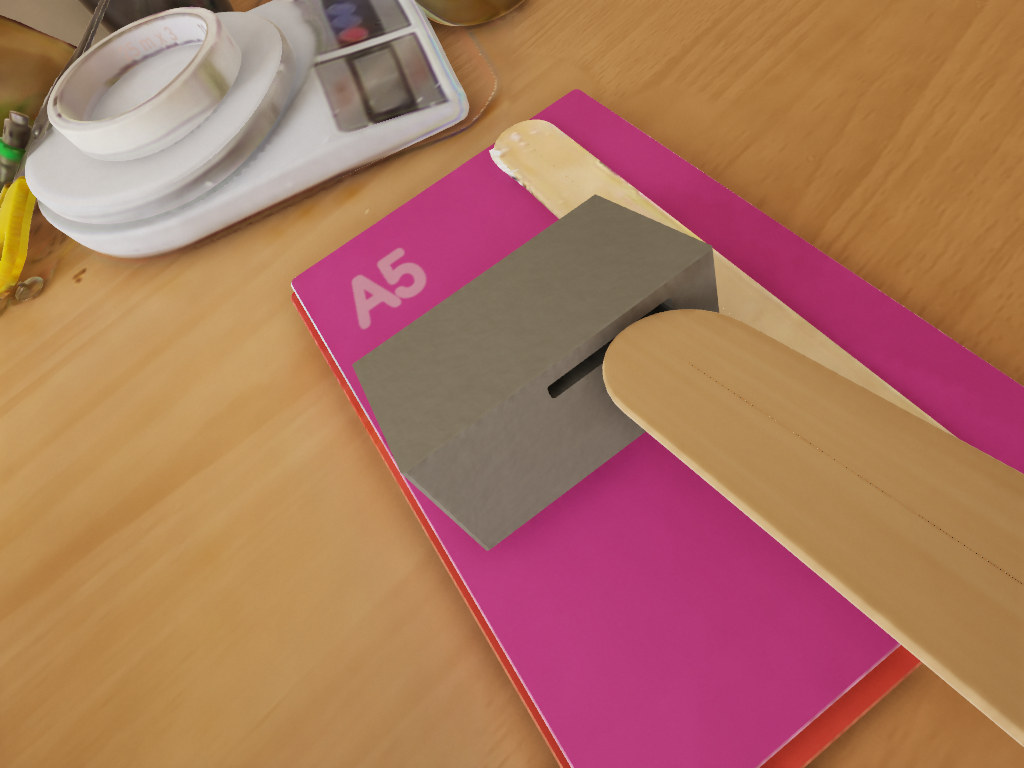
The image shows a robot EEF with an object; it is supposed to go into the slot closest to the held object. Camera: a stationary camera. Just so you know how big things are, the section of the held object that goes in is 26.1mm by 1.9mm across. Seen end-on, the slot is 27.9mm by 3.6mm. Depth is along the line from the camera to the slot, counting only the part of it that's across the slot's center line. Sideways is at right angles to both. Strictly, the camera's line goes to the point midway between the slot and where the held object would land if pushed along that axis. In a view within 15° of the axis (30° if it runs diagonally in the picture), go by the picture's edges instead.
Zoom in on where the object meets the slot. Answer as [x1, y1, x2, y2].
[394, 100, 1024, 730]
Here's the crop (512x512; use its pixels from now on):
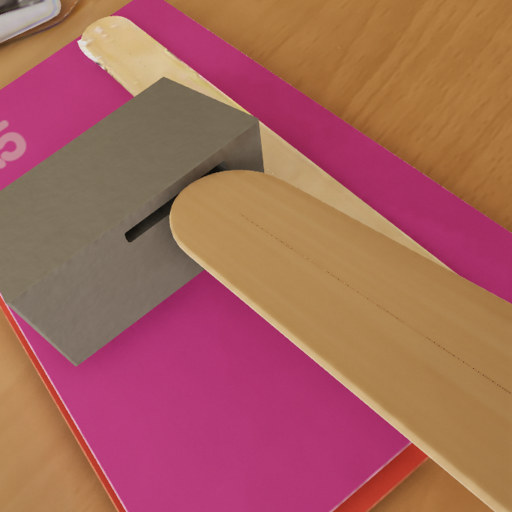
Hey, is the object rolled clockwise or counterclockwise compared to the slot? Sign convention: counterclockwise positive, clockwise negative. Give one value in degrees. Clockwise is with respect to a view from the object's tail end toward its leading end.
-10
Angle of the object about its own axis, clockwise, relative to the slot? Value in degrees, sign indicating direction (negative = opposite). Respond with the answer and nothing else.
10
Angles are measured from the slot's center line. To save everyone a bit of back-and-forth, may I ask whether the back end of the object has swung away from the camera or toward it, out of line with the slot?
Away
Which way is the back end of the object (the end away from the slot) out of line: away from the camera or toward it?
Away from the camera
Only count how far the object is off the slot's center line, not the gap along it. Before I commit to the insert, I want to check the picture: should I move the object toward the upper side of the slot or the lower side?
Move it toward the lower side in the picture.
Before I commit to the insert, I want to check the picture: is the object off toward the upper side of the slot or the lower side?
It's off toward the upper side in the picture.
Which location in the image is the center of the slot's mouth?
[177, 201]
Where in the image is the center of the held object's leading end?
[192, 185]
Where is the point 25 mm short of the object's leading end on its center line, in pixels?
[293, 253]
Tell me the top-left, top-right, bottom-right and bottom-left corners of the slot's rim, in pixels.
[123, 233], [225, 159], [227, 170], [128, 243]
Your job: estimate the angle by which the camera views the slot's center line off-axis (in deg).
50
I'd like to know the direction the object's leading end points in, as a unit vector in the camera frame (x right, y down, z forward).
[-0.54, -0.54, 0.64]
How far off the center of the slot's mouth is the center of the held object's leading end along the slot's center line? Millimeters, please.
1.3 mm
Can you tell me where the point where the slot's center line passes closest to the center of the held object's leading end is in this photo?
[180, 204]
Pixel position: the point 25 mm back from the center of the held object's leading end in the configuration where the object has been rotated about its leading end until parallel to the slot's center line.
[286, 252]
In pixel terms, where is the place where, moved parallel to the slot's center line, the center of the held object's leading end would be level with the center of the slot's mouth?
[188, 182]
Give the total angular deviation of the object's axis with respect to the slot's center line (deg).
6
